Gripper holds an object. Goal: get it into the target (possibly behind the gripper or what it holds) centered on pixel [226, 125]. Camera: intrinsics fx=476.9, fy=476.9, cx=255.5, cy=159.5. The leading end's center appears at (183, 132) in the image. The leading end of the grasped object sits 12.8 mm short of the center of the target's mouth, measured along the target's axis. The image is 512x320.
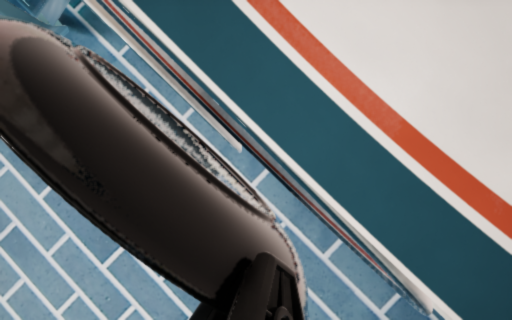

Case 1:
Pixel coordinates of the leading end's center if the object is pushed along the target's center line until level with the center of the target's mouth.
(208, 107)
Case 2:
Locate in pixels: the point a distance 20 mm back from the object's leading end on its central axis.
(145, 174)
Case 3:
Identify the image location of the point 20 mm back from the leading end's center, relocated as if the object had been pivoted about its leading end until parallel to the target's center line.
(143, 173)
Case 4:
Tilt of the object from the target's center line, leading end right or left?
Left
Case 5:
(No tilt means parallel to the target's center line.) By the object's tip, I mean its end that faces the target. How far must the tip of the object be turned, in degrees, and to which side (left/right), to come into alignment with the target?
2.5 degrees, right
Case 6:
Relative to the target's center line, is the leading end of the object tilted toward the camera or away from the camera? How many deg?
Toward, 1.5°
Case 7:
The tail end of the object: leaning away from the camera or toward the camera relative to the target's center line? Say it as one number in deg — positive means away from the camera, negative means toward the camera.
+1.5
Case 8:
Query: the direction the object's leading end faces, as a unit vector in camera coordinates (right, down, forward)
[0.67, -0.74, -0.02]
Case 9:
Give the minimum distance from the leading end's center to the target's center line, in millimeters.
9.2 mm
